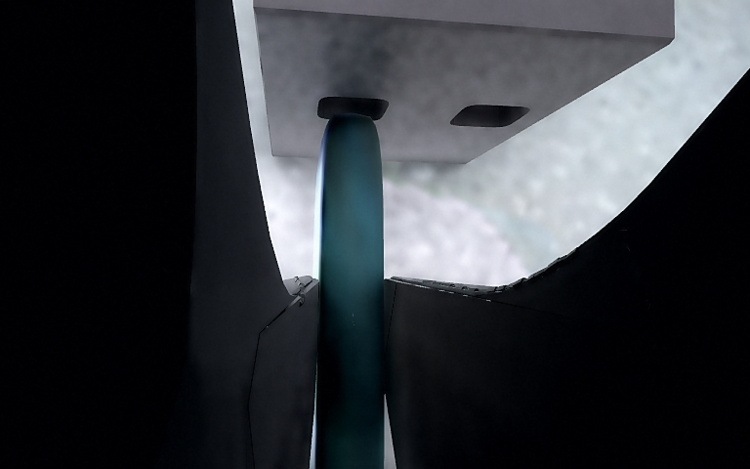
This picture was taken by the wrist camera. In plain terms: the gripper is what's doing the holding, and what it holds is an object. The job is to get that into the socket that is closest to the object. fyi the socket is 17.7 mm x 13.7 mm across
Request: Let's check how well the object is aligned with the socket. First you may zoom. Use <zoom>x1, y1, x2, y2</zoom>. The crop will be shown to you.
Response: <zoom>200, 30, 610, 440</zoom>
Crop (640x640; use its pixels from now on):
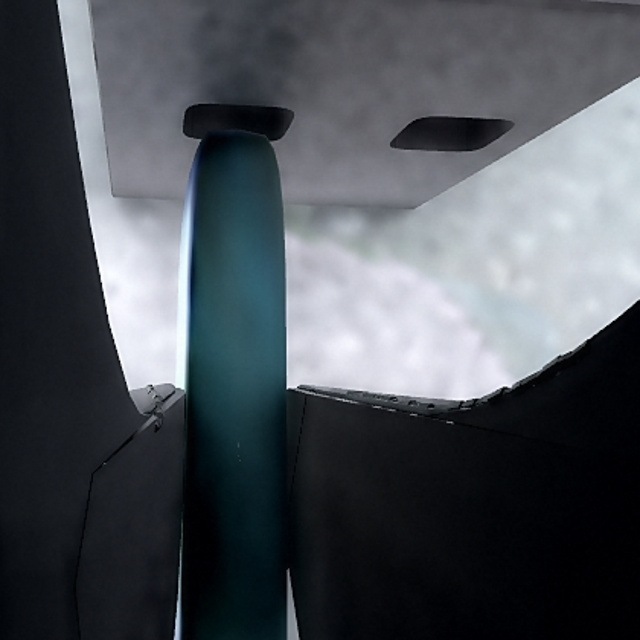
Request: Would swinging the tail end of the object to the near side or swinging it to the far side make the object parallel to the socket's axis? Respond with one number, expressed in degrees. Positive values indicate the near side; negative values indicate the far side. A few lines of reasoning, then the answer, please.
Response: If it were straight, the object would be seen about 76° from end-on
It's seen about 66° from end-on
Its tail end leans 76 - 66 = 10° to the near side, so its leading end points to the far side
=> -10
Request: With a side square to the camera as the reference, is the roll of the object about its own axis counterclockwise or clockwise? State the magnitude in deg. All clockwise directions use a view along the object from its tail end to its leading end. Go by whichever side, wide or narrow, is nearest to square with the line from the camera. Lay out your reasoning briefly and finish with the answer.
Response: Across its leading end, its midline runs from [199, 137] to [263, 142]
Square to the camera, that would run from [199, 139] to [264, 140]
So it's rolled about 9° clockwise
=> Clockwise, 9 deg
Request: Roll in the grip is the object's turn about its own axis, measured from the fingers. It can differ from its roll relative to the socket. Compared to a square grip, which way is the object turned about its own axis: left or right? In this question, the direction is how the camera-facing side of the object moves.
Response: Right
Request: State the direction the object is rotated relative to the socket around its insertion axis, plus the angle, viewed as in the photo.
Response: clockwise, 4°
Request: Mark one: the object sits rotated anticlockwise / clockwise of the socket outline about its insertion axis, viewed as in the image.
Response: clockwise
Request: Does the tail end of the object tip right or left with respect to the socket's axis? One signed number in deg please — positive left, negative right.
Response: 0
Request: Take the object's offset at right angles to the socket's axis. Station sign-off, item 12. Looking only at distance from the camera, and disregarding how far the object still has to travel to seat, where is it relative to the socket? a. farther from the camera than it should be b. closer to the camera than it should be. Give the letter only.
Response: a
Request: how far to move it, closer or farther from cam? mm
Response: closer, 5.9 mm
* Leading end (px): [231, 140]
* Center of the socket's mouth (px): [236, 124]
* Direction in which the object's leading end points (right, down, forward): [0.00, -0.97, 0.23]
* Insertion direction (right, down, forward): [0.01, -1.00, 0.06]
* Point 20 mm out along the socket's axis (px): [234, 279]
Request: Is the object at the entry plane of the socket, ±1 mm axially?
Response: Yes
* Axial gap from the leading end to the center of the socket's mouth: 0.6 mm
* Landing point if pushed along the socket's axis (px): [231, 135]
